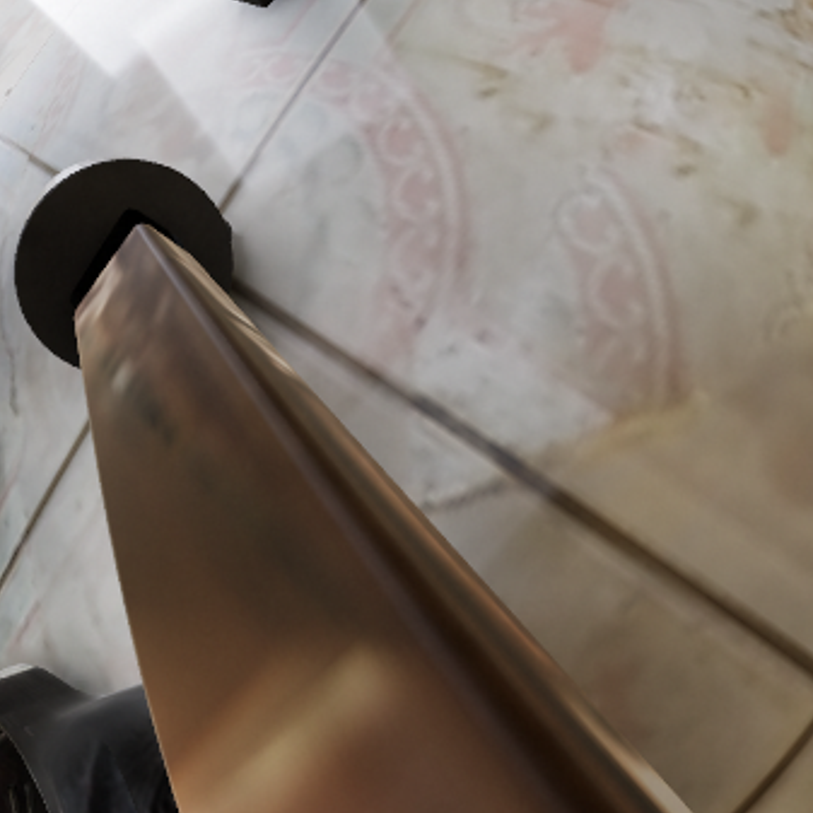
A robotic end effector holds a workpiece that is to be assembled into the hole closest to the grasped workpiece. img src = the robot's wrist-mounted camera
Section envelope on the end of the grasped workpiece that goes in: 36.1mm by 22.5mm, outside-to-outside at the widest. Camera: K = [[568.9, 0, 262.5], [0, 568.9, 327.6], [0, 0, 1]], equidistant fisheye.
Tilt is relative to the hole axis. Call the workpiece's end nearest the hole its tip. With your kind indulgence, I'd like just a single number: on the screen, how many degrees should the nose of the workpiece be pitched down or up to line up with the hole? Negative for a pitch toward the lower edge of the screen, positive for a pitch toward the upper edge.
-4°

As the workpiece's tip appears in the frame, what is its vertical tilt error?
Tip tilted up

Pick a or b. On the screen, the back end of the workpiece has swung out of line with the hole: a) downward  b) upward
a

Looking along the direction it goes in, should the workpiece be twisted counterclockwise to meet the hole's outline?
Yes.

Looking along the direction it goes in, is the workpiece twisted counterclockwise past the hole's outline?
No.

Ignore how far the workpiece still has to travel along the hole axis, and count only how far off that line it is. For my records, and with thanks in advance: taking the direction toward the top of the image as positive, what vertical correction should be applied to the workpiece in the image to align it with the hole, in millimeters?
+2 mm

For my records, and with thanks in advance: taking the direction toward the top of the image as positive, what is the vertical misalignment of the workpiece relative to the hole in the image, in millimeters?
-2 mm

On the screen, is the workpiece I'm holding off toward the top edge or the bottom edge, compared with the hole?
bottom
